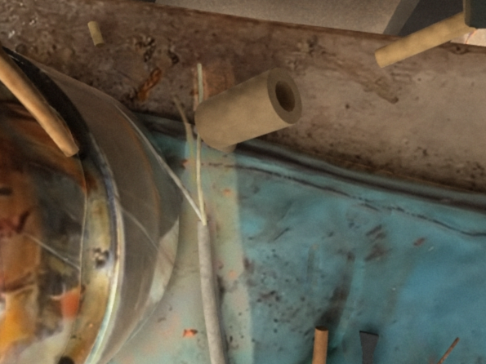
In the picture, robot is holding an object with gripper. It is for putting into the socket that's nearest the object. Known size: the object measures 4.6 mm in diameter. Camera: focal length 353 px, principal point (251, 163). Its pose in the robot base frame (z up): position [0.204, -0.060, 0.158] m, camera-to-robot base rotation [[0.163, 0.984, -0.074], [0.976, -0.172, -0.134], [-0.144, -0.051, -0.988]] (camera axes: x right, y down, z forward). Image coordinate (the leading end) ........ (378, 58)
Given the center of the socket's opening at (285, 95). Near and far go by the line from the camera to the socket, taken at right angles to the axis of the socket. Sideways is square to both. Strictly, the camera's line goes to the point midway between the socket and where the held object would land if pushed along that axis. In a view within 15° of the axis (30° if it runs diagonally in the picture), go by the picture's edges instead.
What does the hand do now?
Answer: It's lined up and straight, so slide it straight in.

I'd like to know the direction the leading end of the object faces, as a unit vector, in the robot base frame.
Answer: [0.05, -0.86, -0.51]

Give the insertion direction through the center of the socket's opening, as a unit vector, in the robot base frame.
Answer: [0.03, -0.85, -0.53]

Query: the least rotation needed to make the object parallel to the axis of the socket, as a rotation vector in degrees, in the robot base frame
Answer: [1, 1, -1]

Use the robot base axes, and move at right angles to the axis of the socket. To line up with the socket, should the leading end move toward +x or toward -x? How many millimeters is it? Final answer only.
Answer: 0.0 mm
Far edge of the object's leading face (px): (381, 57)
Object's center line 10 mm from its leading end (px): (423, 40)
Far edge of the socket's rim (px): (293, 92)
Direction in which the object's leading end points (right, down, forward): [-0.75, 0.23, 0.62]
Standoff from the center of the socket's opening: 27.5 mm
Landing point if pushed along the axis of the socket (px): (285, 95)
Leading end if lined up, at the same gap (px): (378, 58)
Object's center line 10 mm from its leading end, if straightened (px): (423, 41)
